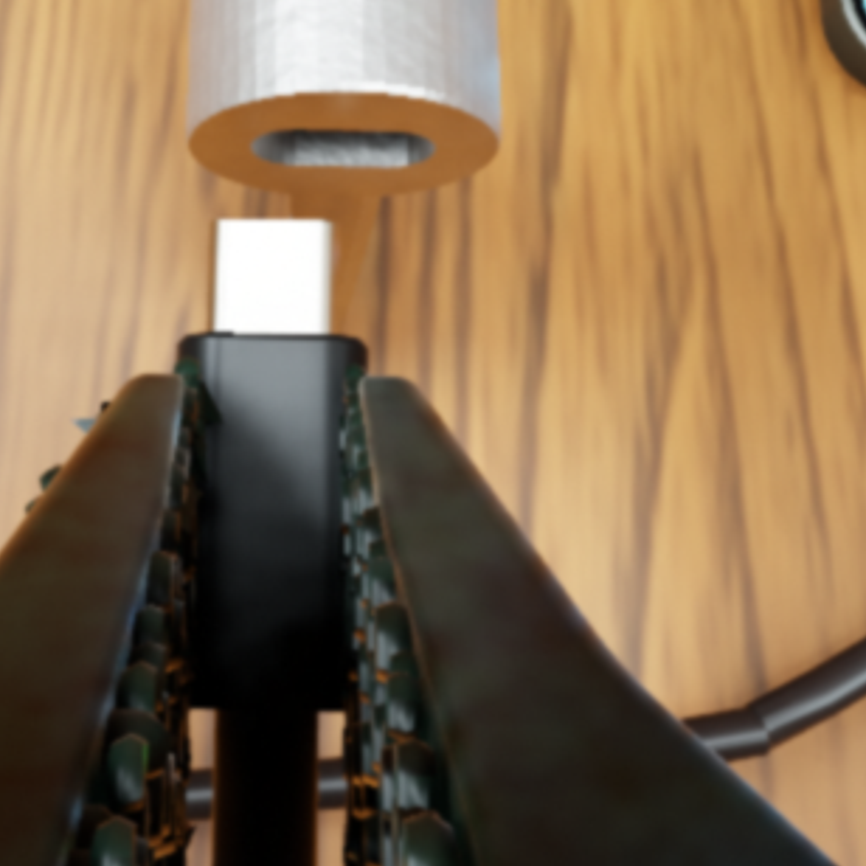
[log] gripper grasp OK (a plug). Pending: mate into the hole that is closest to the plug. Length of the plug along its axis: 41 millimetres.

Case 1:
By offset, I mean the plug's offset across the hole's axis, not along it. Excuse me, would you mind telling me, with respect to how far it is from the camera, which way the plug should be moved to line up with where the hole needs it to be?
Farther from the camera

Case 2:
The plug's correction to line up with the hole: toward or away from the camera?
Away

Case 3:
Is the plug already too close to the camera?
Yes

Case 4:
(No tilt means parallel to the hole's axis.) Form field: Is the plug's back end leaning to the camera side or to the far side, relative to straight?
The back end leans 4° to the far side.

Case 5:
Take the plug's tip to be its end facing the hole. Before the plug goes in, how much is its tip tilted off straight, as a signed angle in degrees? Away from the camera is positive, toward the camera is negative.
-4°

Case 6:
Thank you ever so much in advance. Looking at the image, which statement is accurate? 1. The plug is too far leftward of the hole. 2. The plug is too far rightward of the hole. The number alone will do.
1
